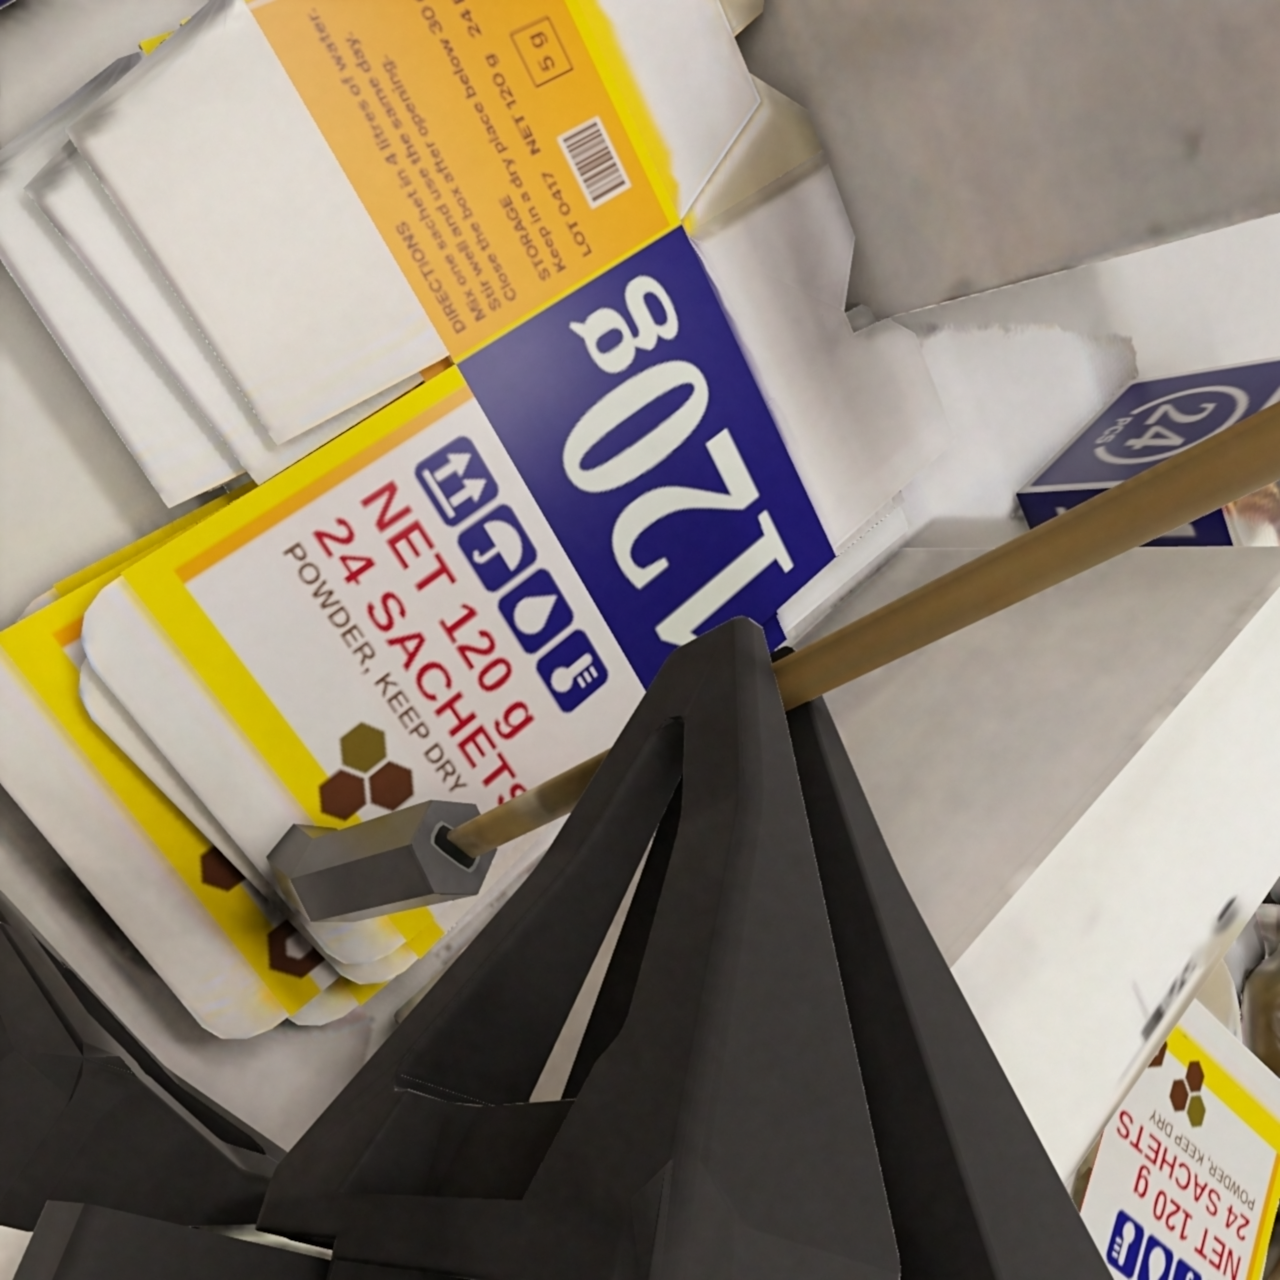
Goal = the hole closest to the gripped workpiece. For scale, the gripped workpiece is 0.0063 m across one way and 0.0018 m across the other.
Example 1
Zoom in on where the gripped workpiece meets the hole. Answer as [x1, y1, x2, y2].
[420, 750, 580, 910]
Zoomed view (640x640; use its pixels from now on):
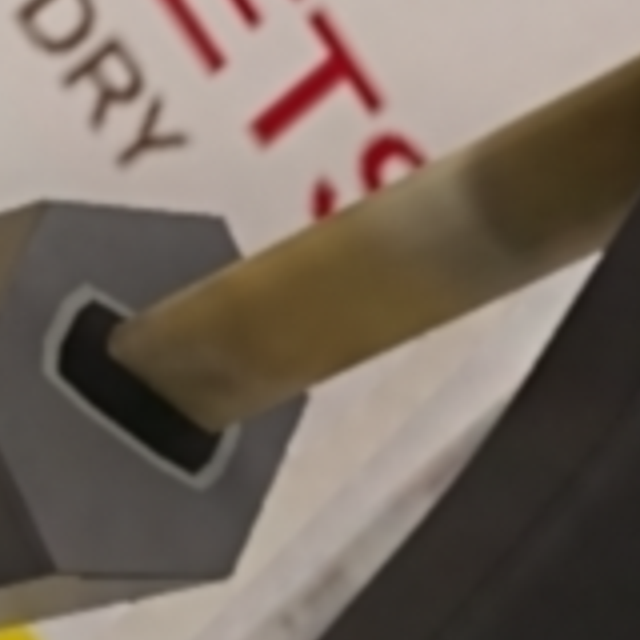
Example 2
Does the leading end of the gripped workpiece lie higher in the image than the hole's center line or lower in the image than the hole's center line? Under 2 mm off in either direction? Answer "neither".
neither
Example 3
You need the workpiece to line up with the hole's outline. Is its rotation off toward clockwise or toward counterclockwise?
It's off toward clockwise.
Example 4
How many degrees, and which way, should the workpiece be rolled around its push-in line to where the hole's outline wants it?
5° counterclockwise.
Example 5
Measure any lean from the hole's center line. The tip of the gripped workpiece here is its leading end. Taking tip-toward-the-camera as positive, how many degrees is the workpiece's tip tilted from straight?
-4 degrees
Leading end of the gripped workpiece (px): [169, 377]
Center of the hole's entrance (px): [143, 387]
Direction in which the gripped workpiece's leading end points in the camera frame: [-0.63, 0.39, 0.67]
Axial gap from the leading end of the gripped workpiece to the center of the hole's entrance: 0.0011 m
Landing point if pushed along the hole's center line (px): [153, 382]
